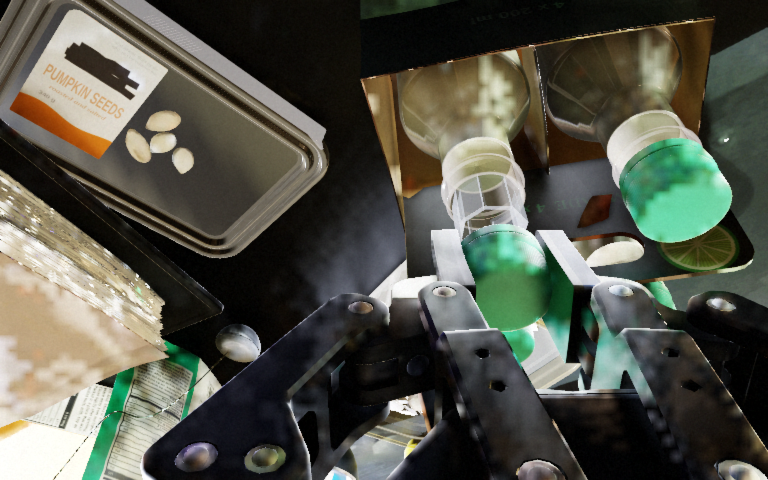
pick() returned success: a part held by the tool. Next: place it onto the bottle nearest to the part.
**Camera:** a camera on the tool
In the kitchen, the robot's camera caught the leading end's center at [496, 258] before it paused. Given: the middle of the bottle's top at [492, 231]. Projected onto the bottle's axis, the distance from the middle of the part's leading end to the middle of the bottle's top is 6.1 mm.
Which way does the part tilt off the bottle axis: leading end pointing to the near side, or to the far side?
Far side
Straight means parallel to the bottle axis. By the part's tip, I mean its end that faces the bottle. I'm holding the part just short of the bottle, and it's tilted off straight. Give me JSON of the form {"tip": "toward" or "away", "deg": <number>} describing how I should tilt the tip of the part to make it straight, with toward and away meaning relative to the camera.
{"tip": "toward", "deg": 8}
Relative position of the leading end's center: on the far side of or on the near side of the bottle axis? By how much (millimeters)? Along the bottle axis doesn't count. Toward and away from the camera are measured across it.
Far side, 5.3 mm
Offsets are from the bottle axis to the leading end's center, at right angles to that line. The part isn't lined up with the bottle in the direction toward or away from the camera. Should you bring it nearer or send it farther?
Nearer
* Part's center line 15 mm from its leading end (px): [505, 294]
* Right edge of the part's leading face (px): [540, 249]
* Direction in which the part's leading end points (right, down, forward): [0.00, -0.61, 0.79]
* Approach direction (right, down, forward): [-0.02, -0.71, 0.71]
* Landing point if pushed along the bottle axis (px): [493, 243]
